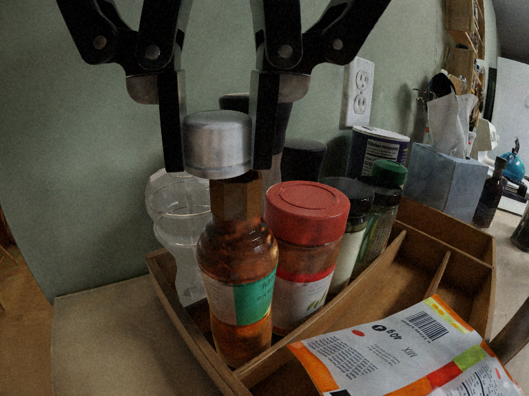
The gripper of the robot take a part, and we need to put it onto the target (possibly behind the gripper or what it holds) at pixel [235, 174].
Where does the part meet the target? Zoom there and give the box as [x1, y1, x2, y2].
[160, 70, 320, 230]
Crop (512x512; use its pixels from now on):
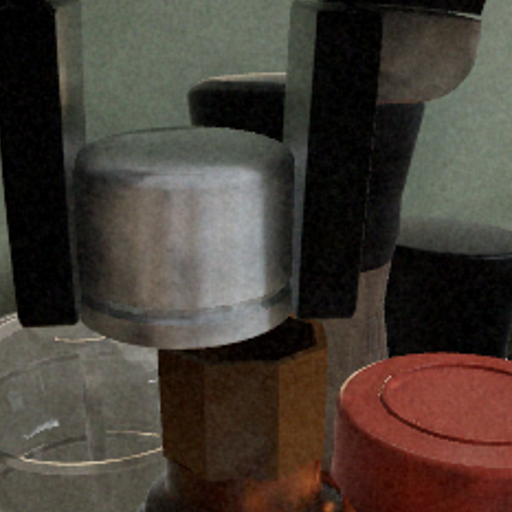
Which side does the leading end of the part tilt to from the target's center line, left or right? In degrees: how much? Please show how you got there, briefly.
Leading end at (184, 296)
20 mm back along its center line: (184, 148)
If it were straight, that would be at (182, 145)
The difference has a component of 2.3 px right
At about 8.11 px/mm, that's 2.3 / 8.11 = 0.3 mm
Its top leans asin(0.3 / 20) = 1° that way, so its leading end points left
=> Left, 1°
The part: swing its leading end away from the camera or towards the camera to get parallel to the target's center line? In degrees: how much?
Towards, 7°
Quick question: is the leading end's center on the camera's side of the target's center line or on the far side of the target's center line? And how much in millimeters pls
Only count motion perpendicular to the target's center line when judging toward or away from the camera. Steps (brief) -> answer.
Leading end at (184, 296), target at (243, 333)
Gap along the axis ≈ 6.0 mm
Pushed straight on, it lands at (185, 339)
Its miss has a component of 3.9 px towards the camera
Scale that way ≈ 2.59 px/mm
Offset = 3.9 / 2.59 = 1.5 mm
=> Camera's side, 1.5 mm
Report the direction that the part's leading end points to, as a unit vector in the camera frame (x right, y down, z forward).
[-0.08, 0.84, 0.54]
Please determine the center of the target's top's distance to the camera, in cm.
10.5 cm
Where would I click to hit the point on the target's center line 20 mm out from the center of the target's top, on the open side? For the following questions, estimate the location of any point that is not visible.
(243, 188)
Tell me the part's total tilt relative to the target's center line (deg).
7°
